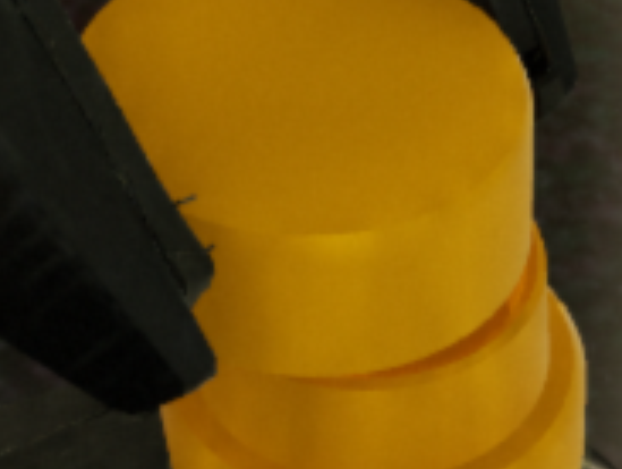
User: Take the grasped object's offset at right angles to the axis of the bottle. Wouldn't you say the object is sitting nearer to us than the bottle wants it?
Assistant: No
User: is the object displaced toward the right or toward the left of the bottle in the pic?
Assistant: toward the left
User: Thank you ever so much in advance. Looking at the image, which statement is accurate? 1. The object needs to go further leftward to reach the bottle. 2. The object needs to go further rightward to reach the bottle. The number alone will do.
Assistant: 2
